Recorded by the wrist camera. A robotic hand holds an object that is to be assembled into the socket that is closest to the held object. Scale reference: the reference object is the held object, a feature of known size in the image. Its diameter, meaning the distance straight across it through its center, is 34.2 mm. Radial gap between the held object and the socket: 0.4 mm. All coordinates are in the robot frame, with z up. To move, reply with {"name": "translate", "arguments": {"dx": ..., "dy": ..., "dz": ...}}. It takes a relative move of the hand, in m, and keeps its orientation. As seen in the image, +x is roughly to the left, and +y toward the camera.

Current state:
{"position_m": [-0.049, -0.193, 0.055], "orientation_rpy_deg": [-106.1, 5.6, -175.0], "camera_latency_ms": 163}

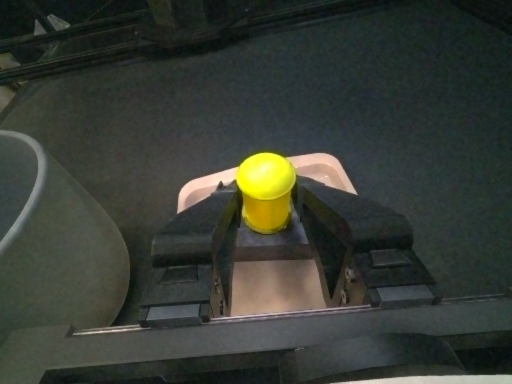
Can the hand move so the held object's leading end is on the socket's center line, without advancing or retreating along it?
{"name": "translate", "arguments": {"dx": 0.000, "dy": -0.002, "dz": 0.000}}
